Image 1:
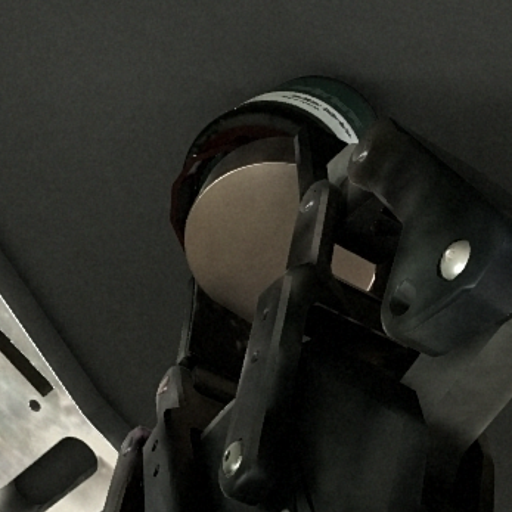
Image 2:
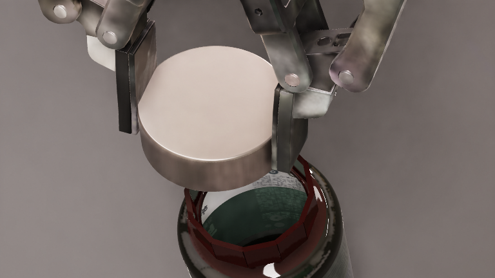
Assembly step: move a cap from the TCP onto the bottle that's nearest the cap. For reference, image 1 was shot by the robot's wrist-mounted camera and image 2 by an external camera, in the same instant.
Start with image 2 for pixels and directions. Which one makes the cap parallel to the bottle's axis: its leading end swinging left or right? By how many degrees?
9 degrees right
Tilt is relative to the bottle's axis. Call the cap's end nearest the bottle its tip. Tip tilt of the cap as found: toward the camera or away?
As found, the tip is tilted 9° toward the camera.
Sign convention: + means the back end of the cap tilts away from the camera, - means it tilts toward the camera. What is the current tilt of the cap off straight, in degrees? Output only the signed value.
+9
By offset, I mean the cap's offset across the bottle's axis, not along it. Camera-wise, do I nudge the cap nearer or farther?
nearer
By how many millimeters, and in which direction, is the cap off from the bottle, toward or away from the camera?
20.8 mm away from the camera
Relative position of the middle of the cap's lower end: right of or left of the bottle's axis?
Left
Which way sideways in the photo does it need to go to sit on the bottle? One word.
right
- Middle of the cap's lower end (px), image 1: (287, 221)
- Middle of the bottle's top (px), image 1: (236, 217)
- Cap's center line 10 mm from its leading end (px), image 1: (283, 237)
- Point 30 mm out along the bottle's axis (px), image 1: (201, 250)
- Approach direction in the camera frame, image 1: [0.29, -0.31, 0.90]
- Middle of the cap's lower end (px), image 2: (215, 133)
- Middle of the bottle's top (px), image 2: (248, 191)
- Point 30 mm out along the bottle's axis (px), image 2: (237, 153)
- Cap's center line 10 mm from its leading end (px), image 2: (213, 115)
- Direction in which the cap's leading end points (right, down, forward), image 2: [0.03, 0.63, 0.77]
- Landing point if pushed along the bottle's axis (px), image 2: (220, 148)
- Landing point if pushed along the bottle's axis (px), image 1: (298, 208)
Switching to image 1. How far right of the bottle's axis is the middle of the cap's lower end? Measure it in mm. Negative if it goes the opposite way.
+20.8
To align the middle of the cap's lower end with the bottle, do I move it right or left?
Left
